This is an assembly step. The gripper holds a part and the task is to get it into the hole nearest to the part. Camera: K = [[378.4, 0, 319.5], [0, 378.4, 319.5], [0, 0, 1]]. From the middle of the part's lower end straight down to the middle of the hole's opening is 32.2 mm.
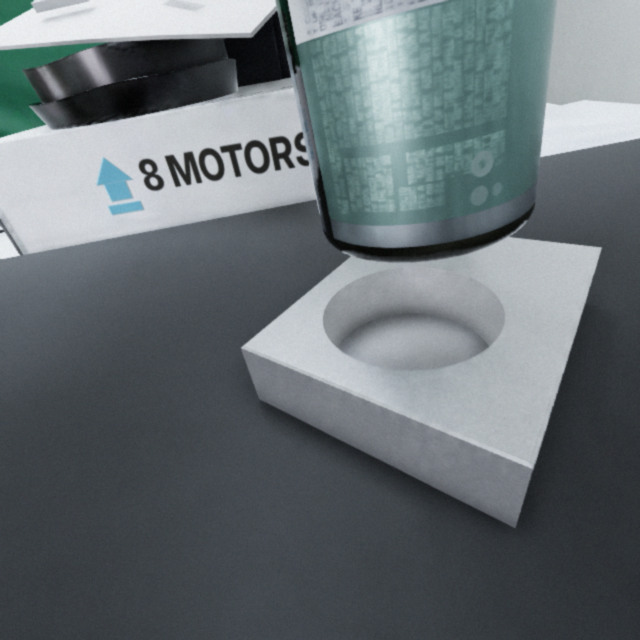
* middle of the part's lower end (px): (421, 223)
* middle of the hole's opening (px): (408, 309)
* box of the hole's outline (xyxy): [323, 267, 505, 370]
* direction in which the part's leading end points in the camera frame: [0.20, 0.81, 0.54]
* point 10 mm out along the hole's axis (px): (408, 286)
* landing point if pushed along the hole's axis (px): (421, 304)
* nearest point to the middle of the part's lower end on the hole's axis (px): (406, 227)
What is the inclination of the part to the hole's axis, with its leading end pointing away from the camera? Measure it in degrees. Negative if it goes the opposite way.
-1
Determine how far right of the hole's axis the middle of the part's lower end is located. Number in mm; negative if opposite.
+4.7
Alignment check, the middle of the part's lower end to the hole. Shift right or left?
left
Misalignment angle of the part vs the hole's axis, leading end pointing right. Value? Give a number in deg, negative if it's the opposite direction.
+3
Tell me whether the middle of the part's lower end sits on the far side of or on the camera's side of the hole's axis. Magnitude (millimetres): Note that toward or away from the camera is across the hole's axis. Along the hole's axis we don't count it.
far side, 3.0 mm
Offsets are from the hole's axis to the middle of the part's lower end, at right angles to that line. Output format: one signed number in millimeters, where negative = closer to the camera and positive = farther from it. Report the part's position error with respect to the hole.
3.0
